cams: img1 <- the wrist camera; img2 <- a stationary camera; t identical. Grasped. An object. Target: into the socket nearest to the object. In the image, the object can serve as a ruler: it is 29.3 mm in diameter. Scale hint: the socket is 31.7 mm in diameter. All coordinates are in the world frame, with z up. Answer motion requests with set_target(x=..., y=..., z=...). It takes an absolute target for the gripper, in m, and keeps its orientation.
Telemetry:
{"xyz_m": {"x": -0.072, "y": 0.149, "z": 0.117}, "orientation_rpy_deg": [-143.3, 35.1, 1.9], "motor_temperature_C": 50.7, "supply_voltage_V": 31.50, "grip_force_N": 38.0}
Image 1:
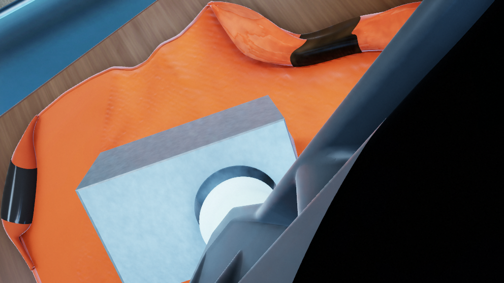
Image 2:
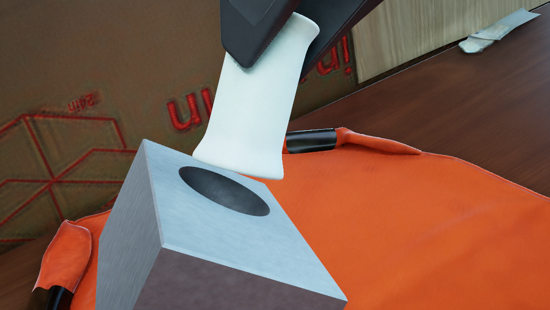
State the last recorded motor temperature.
50.7 C

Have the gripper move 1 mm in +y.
set_target(x=-0.072, y=0.150, z=0.117)
